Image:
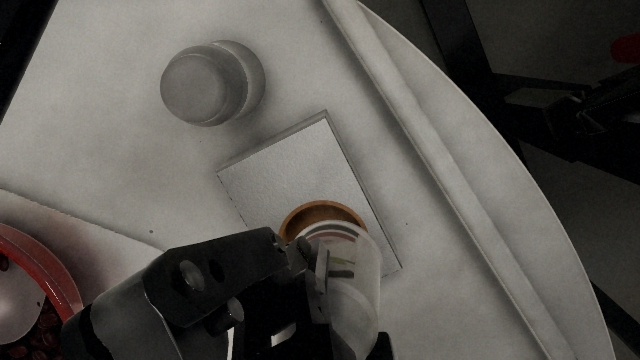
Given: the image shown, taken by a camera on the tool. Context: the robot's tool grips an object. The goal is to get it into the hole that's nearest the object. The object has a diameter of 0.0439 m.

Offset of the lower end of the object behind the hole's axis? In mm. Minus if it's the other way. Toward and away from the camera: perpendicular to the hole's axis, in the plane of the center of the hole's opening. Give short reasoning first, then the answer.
Leading end at [335, 263], hole at [323, 244]
Gap along the axis ≈ 35.0 mm
Pushed straight in, it lands at [335, 235]
Its miss has a component of 9.1 px toward the viewer
Scale that way ≈ 1.76 px/mm
Offset = 9.1 / 1.76 = 5.2 mm
Answer: -5.2
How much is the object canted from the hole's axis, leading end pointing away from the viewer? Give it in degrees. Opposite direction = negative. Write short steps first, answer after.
If it were straight, the object would be seen about 24° from end-on
It's seen about 27° from end-on
Its tail end leans 27 - 24 = 3° away from the viewer, so its leading end points toward the viewer
Answer: -3
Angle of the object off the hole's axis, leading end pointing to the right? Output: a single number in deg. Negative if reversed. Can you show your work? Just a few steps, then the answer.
Leading end at [335, 263]
30 mm back along its center line: [329, 297]
If it were straight, that would be at [335, 294]
The difference has a component of 5.9 px to the left
At about 2.49 px/mm, that's 5.9 / 2.49 = 2.4 mm
Its tail end leans asin(2.4 / 30) = 5° that way, so its leading end points to the right
Answer: 5
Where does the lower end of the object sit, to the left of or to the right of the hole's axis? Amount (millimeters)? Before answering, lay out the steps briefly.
Leading end at [335, 263], hole at [323, 244]
Gap along the axis ≈ 35.0 mm
Pushed straight in, it lands at [335, 235]
Its miss has a component of 11.5 px to the right
Scale that way ≈ 1.88 px/mm
Offset = 11.5 / 1.88 = 6.1 mm
Answer: 6.1 mm right
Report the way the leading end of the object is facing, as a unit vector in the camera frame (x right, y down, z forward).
[0.11, -0.29, 0.95]
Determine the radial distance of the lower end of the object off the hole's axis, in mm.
8.0
